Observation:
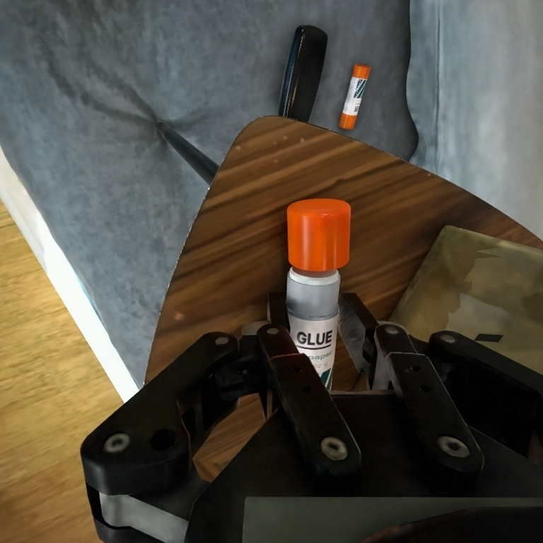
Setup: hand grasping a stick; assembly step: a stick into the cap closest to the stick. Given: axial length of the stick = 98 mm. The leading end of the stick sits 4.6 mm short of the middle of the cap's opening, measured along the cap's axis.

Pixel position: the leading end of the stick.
[314, 268]
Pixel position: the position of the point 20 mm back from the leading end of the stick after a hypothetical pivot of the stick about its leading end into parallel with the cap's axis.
[314, 306]
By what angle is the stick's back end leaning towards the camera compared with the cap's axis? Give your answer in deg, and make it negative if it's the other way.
2
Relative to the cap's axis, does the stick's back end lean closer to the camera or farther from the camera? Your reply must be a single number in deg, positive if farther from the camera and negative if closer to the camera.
-2
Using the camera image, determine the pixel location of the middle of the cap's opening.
[318, 259]
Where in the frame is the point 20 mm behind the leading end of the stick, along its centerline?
[311, 307]
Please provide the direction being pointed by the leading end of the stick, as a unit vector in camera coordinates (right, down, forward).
[0.02, -0.93, -0.38]
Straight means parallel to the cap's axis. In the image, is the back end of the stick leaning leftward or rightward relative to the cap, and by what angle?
Leftward, 4°
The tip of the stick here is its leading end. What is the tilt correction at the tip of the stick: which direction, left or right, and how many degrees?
Left, 4°
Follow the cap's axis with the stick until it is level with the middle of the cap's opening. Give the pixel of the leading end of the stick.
[314, 259]
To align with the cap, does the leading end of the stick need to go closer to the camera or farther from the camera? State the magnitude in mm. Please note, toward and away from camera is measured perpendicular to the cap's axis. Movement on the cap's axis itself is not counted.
0.5 mm farther
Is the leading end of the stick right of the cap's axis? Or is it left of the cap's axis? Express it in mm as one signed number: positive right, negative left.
-2.1
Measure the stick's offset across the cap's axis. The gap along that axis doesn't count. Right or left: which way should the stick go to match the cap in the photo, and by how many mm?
Right, 2.1 mm
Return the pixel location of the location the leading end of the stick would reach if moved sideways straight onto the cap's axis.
[318, 268]
